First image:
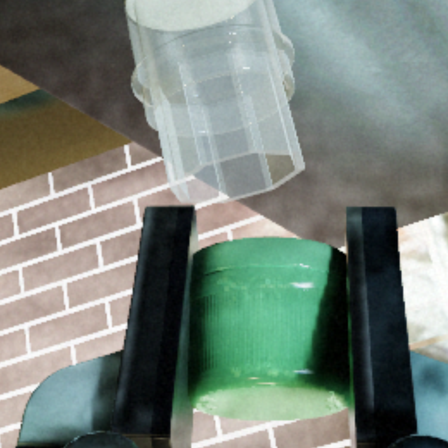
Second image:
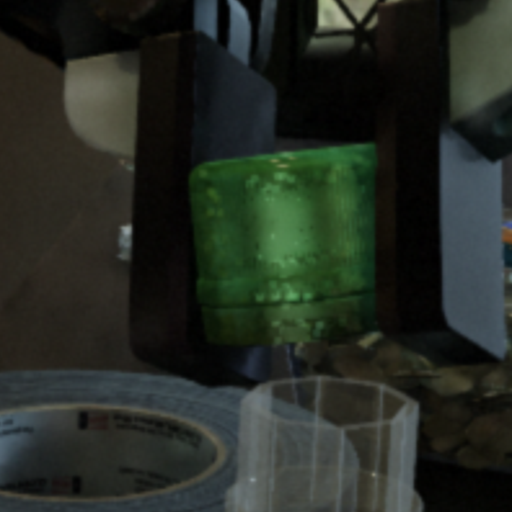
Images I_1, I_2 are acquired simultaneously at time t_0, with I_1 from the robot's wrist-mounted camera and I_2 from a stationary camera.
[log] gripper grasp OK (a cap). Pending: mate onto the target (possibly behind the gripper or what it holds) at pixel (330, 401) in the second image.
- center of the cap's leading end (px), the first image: (269,265)
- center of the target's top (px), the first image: (238,177)
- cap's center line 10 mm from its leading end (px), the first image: (269,333)
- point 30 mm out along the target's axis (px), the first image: (287,387)
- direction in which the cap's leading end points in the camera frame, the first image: [0.00, -0.83, 0.55]
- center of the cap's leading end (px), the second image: (319,328)
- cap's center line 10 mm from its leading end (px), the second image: (308,240)
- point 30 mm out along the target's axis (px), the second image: (345,151)
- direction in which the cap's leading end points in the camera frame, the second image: [0.12, 0.99, 0.02]
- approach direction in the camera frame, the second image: [-0.07, 0.98, 0.17]
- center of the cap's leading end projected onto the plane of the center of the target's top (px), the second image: (313,425)
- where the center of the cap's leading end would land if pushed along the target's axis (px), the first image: (252,194)
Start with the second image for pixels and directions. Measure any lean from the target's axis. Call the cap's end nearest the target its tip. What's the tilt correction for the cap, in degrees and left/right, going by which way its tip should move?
10.1° left
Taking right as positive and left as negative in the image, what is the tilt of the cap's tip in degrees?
10.1°
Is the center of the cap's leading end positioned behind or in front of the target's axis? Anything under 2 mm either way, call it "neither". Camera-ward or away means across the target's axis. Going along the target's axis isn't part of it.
in front
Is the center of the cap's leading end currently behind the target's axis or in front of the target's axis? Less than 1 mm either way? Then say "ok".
in front
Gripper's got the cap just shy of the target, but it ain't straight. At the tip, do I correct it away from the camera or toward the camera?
Away
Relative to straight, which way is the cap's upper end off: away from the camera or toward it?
Its upper end is off away from the camera.
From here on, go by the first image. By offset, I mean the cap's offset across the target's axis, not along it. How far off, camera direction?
9.2 mm too far from the camera.
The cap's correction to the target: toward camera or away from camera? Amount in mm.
Toward camera, 9.2 mm.
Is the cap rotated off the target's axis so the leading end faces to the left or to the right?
right
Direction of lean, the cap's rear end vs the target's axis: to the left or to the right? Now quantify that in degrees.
12.6 degrees left
